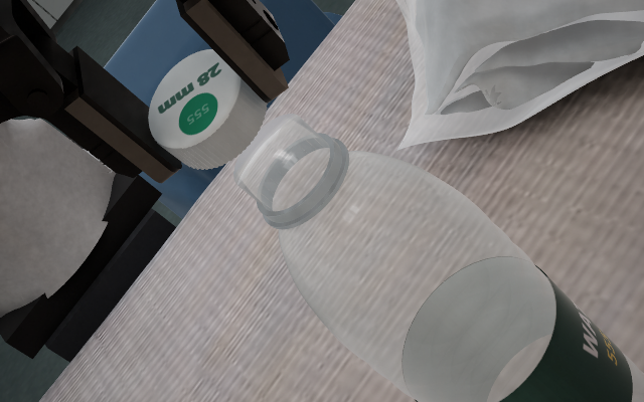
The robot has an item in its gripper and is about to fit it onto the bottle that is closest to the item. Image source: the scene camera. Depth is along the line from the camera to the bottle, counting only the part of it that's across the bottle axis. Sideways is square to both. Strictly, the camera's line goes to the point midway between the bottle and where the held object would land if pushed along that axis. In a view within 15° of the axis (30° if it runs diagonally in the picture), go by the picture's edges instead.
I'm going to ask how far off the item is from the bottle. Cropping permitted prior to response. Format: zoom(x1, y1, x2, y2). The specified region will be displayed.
zoom(110, 30, 350, 270)
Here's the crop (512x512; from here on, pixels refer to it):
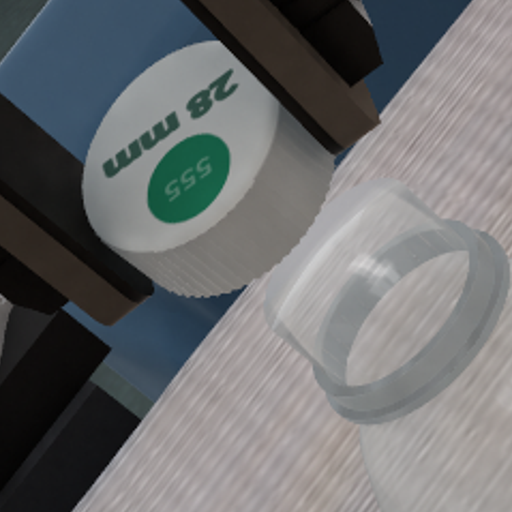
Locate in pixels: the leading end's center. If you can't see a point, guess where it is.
(235,190)
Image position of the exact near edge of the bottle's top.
(372,287)
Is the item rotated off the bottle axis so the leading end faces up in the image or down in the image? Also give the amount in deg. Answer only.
up, 1.5°
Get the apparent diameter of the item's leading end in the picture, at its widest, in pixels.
242 px
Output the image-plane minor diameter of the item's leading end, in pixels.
161 px
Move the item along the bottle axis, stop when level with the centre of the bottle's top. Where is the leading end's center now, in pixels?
(324,270)
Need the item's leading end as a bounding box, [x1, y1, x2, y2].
[138, 87, 337, 299]
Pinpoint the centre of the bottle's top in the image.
(336,255)
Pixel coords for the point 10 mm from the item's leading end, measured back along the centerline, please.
(189,151)
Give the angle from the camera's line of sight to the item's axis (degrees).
48.6°
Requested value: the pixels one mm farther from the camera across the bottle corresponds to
3.5
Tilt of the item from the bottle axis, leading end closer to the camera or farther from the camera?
farther
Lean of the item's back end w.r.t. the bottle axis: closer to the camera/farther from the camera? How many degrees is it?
closer, 17.2°
